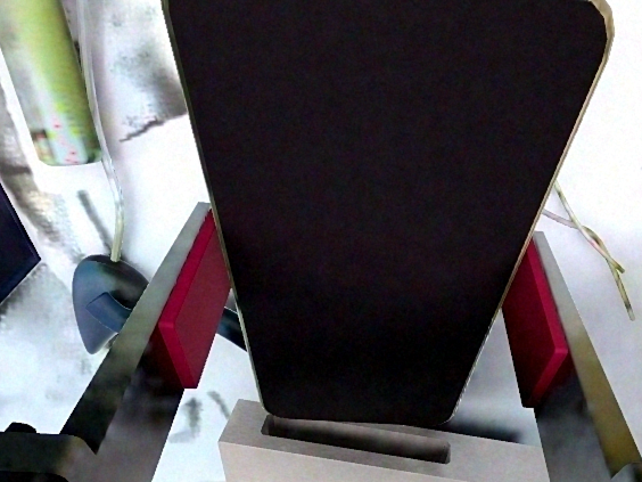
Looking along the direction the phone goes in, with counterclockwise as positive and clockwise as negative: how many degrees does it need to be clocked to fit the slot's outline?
-7°
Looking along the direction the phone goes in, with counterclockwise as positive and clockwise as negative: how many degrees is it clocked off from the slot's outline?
7°
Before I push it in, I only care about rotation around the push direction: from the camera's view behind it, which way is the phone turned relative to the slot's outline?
Counterclockwise
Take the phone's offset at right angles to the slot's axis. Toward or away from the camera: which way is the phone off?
Away from the camera
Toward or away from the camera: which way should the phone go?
Toward the camera
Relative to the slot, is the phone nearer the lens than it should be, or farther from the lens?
Farther
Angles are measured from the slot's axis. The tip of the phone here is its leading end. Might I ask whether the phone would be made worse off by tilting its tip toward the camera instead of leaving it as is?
No
